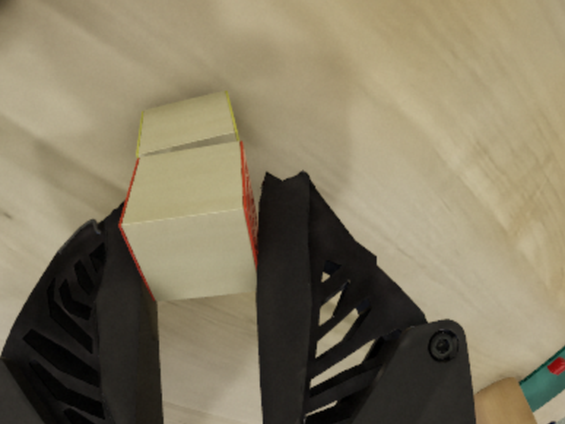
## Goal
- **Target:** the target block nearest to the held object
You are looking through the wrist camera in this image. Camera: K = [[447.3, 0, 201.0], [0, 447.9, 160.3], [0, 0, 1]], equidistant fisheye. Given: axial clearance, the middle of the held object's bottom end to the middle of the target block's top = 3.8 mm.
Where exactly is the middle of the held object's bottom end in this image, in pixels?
(200, 189)
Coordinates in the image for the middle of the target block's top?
(197, 183)
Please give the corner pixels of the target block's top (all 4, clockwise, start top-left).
(135, 155), (237, 130), (255, 208), (163, 228)
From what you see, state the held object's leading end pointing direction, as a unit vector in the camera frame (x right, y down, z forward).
[0.04, -0.56, 0.83]
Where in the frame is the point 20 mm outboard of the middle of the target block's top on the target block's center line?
(201, 226)
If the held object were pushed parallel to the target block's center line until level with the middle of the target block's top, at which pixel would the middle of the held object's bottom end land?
(199, 181)
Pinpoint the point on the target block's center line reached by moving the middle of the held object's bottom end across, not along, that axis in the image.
(198, 190)
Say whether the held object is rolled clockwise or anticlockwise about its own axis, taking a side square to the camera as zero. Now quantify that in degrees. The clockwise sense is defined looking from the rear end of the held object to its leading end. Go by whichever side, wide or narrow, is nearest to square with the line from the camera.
16° anticlockwise
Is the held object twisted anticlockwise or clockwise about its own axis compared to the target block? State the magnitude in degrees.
1° clockwise
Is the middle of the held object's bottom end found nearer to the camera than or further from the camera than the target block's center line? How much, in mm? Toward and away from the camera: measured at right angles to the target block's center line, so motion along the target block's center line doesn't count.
0.4 mm nearer
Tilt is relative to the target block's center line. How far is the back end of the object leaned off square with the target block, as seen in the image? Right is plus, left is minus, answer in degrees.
-6°
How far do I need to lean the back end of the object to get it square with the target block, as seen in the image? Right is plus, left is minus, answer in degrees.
6°
